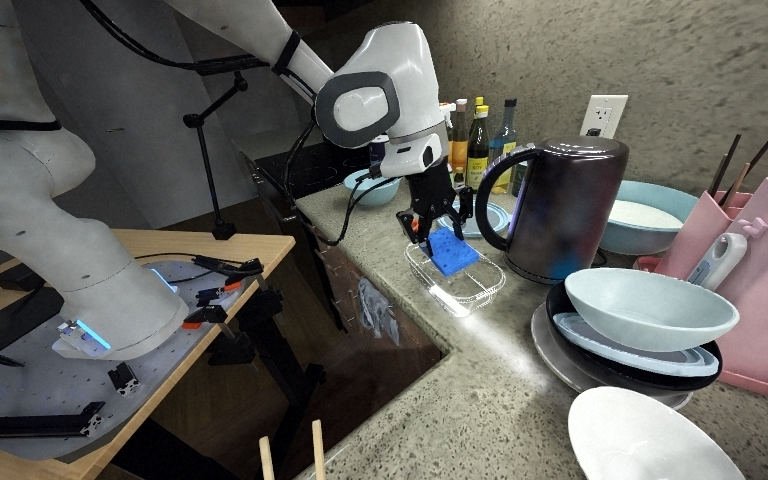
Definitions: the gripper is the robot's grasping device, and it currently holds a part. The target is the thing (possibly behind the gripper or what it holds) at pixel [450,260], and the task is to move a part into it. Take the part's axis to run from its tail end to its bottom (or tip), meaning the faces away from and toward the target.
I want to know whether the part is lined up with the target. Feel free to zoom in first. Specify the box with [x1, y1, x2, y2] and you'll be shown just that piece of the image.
[360, 180, 520, 340]
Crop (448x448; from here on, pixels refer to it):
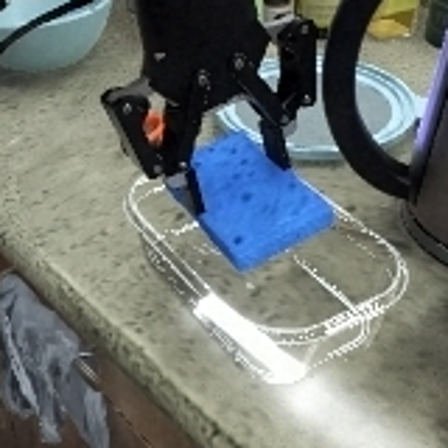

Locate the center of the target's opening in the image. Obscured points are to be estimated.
(252,225)

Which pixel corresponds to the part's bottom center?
(242,202)

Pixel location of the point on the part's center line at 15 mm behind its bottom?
(238,186)

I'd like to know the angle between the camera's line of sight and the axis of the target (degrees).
50.9°

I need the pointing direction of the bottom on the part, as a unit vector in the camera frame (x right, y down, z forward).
[0.30, 0.76, 0.58]

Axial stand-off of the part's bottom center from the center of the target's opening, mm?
9.8 mm

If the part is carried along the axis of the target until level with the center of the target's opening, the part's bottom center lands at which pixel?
(241,213)

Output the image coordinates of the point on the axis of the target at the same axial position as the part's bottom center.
(253,214)

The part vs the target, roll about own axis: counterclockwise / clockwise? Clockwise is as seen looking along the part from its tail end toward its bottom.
clockwise

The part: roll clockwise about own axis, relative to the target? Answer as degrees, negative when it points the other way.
5.1

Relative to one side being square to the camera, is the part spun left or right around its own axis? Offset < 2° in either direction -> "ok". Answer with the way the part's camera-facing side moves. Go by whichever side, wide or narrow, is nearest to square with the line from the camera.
right

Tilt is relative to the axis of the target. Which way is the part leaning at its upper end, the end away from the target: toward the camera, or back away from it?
Toward the camera

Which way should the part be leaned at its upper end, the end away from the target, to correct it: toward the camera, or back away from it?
Back away from it

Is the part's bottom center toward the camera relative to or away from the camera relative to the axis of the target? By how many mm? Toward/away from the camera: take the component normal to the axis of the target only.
Hard to tell from this view: probably between 6.0 mm away and 19.0 mm away. I'd look again from closer, or from another side.

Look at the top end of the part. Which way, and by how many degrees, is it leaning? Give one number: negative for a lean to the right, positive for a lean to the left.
+10.5°

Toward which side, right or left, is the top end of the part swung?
left
